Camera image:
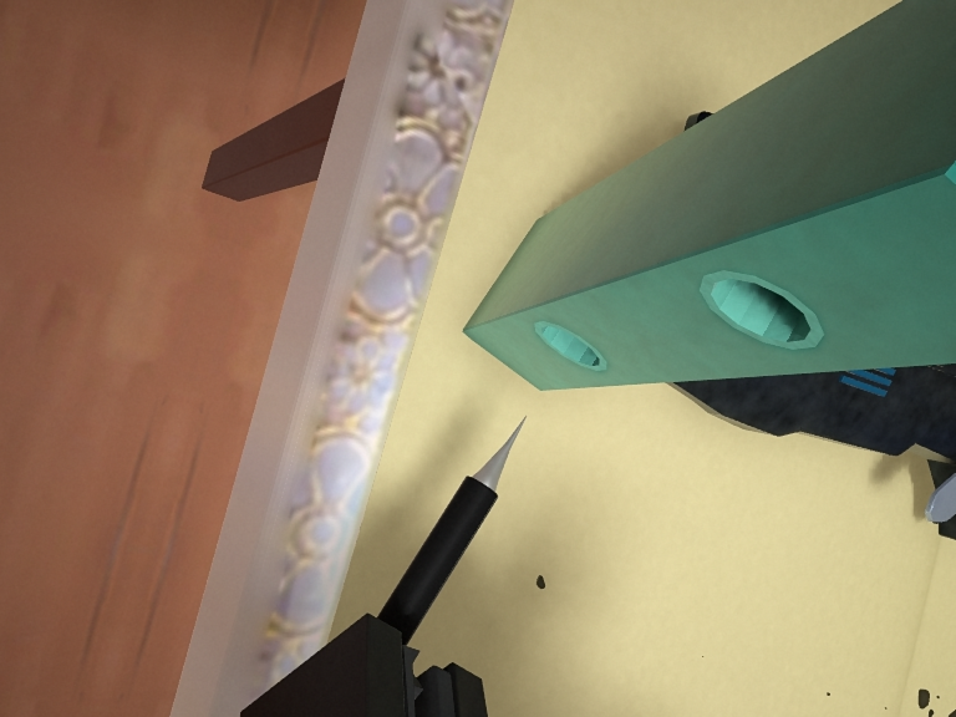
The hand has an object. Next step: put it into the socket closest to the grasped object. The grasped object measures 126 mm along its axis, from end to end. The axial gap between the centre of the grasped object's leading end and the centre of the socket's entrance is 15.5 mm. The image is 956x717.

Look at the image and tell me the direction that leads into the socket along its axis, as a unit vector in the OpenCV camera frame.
[0.54, -0.81, 0.23]
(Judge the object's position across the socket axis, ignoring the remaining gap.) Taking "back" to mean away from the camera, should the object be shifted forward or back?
back
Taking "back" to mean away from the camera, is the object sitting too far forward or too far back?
too far forward
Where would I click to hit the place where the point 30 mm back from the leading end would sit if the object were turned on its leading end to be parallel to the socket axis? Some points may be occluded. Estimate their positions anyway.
(429,568)
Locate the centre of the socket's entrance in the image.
(570,346)
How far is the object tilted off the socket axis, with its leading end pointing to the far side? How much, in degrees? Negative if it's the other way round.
0
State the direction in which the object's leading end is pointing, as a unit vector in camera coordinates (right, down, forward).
[0.53, -0.81, 0.23]
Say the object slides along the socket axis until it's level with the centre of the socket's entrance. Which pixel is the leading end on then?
(573,342)
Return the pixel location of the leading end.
(526,415)
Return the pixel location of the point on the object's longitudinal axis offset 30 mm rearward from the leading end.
(430,569)
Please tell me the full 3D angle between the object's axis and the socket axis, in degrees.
0°
